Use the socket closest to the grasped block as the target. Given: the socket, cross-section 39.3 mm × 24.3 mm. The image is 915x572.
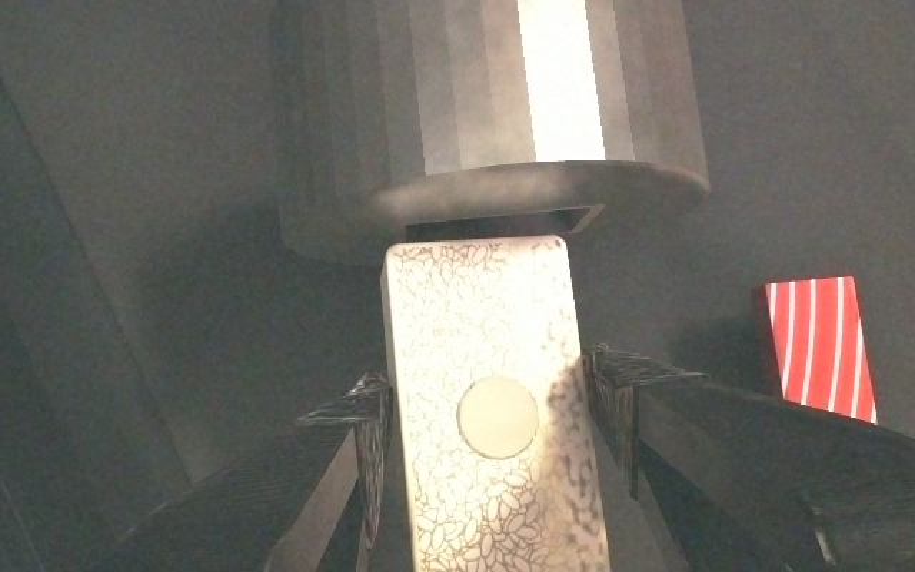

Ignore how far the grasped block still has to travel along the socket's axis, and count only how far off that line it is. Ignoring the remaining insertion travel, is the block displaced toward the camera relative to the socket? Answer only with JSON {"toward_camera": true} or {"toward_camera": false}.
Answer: {"toward_camera": true}
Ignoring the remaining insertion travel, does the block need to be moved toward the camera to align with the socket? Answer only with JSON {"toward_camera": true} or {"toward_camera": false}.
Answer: {"toward_camera": false}
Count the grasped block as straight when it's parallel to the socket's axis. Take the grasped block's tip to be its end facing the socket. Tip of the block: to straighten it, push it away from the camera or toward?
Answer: Toward
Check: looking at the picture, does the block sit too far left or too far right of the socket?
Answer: Too far left
